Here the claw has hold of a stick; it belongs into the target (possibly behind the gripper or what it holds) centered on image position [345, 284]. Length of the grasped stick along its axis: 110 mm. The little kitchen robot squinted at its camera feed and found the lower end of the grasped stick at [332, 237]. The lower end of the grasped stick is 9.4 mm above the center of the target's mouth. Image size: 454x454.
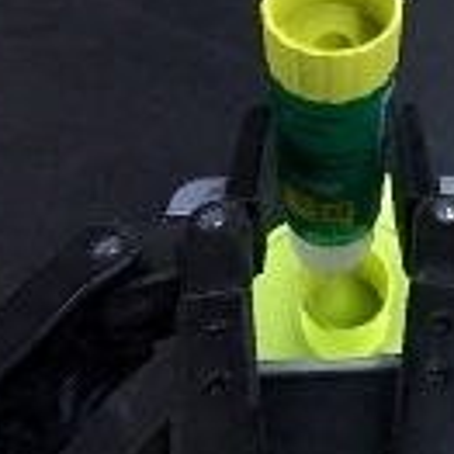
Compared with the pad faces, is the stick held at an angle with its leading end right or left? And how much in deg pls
1° left

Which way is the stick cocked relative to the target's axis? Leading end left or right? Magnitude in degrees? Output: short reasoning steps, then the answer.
Leading end at [332, 237]
50 mm back along its center line: [332, 152]
If it were straight, that would be at [329, 156]
The difference has a component of 2.6 px right
At about 3.71 px/mm, that's 2.6 / 3.71 = 0.7 mm
Its rear end leans asin(0.7 / 50) = 1° that way, so its leading end points left
=> 1° left

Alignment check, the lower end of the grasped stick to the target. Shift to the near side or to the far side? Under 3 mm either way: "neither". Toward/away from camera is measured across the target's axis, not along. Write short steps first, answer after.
Leading end at [332, 237], target at [345, 284]
Gap along the axis ≈ 9.4 mm
Pushed straight in, it lands at [332, 250]
Its miss has a component of 34.6 px to the far side
Scale that way ≈ 3.07 px/mm
Offset = 34.6 / 3.07 = 11.3 mm
=> near side

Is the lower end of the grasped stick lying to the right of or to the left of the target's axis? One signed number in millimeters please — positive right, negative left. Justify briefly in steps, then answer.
Leading end at [332, 237], target at [345, 284]
Gap along the axis ≈ 9.4 mm
Pushed straight in, it lands at [332, 250]
Its miss has a component of 13.0 px left
Scale that way ≈ 3.09 px/mm
Offset = 13.0 / 3.09 = 4.2 mm
=> -4.2
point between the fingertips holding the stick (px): [333, 133]
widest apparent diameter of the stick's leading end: 78 px
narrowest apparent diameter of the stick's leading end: 73 px
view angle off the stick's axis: 26°
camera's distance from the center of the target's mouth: 24.8 cm
